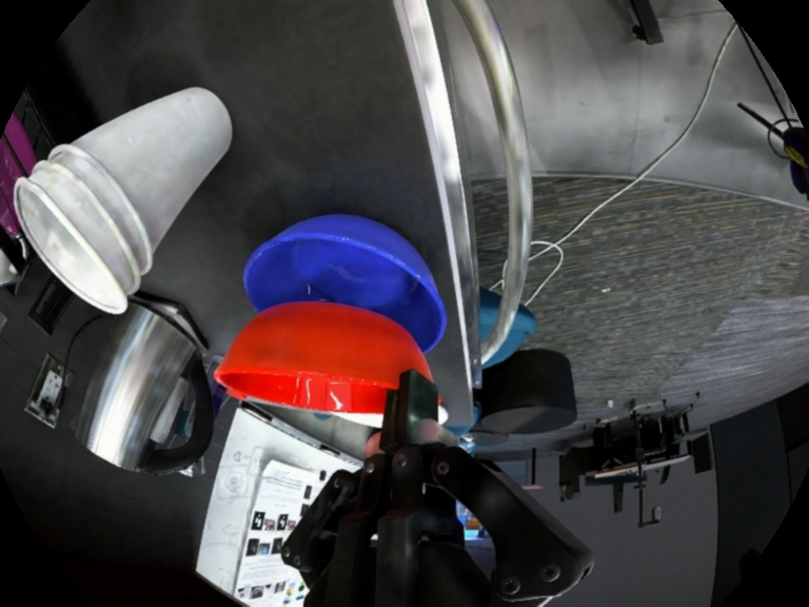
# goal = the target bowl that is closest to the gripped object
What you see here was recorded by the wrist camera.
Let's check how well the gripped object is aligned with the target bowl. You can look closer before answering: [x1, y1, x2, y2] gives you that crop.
[190, 130, 530, 470]
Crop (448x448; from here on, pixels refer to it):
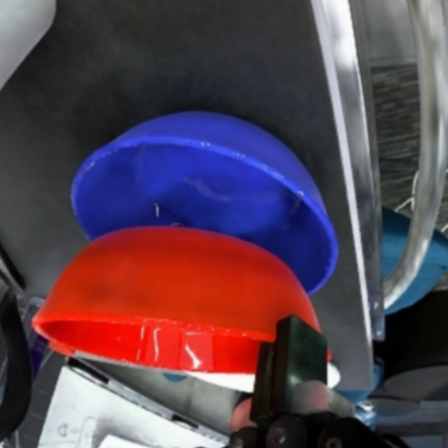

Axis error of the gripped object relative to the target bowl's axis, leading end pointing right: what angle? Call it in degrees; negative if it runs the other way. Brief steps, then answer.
Leading end at (188, 269)
30 mm back along its center line: (182, 327)
If it were straight, that would be at (172, 323)
The difference has a component of 10.6 px right
At about 2.1 px/mm, that's 10.6 / 2.1 = 5.0 mm
Its tail end leans asin(5.0 / 30) = 10° that way, so its leading end points left
=> -10

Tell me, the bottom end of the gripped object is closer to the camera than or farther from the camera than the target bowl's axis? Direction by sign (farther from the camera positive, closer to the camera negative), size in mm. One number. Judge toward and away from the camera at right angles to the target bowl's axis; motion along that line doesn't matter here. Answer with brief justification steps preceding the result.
Leading end at (188, 269), target bowl at (197, 246)
Gap along the axis ≈ 10.9 mm
Pushed straight in, it lands at (194, 251)
Its miss has a component of 6.3 px farther from the camera
Scale that way ≈ 0.99 px/mm
Offset = 6.3 / 0.99 = 6.4 mm
=> 6.4

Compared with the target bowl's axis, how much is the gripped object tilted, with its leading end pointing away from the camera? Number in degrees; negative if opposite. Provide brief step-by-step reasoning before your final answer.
Leading end at (188, 269)
30 mm back along its center line: (182, 327)
If it were straight, that would be at (172, 323)
The difference has a component of 2.6 px farther from the camera
At about 0.69 px/mm, that's 2.6 / 0.69 = 3.8 mm
Its tail end leans asin(3.8 / 30) = 7° that way, so its leading end points closer to the camera
=> -7
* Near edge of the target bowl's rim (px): (227, 156)
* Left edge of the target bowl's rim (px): (75, 205)
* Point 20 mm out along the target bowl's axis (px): (186, 280)
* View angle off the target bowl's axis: 59 degrees
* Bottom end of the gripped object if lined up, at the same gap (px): (191, 264)
